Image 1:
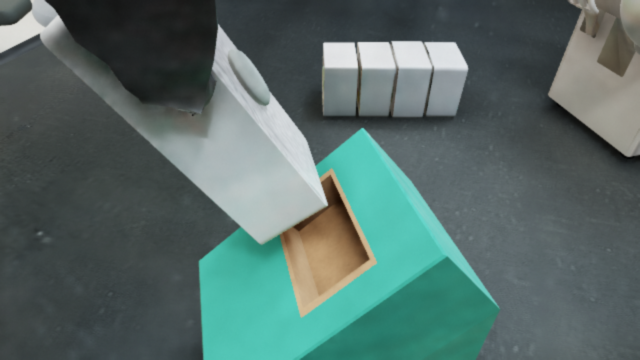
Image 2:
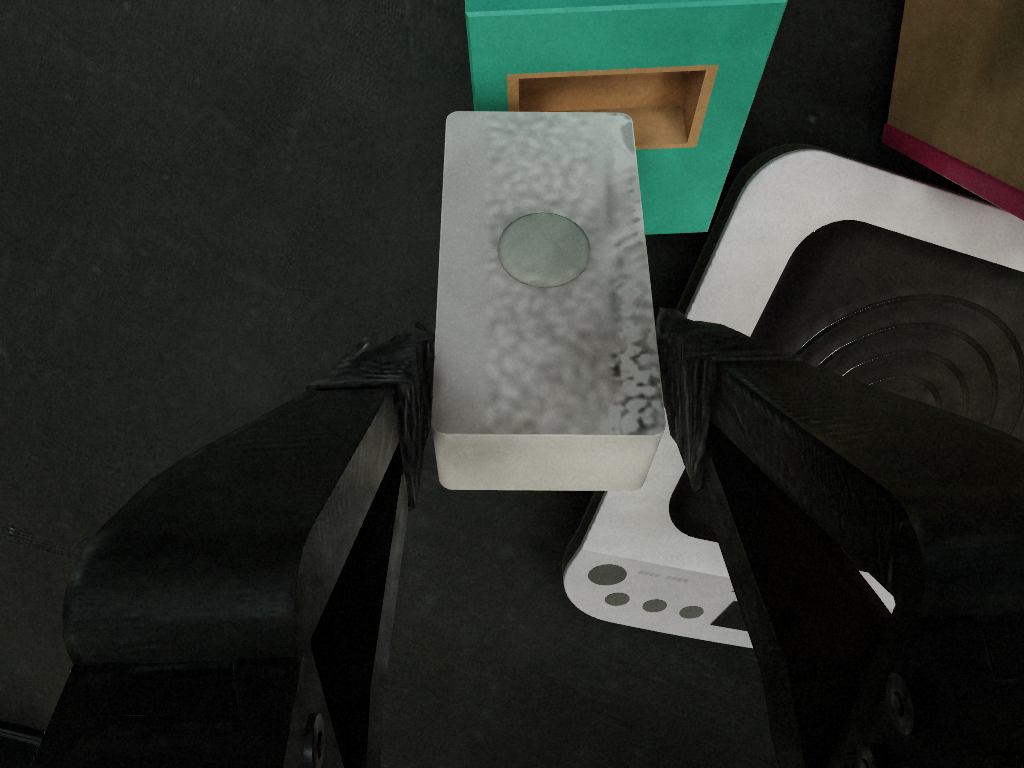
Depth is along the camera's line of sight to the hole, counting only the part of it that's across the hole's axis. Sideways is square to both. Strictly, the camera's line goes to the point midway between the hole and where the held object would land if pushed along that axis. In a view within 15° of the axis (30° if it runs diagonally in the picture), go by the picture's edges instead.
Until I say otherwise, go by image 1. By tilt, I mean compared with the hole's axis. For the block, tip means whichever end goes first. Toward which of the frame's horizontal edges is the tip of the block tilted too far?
Toward the bottom edge
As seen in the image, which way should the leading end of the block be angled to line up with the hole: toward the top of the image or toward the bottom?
top
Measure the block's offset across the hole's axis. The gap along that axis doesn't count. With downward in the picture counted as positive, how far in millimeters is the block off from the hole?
-5 mm
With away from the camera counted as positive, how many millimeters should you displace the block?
-14 mm
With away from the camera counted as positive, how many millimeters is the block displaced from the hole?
14 mm
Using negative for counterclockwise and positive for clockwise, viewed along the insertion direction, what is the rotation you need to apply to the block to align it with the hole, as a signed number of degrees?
-2°
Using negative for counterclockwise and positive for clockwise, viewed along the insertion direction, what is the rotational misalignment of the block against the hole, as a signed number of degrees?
+2°
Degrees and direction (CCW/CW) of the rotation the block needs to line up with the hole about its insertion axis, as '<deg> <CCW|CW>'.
2 CCW
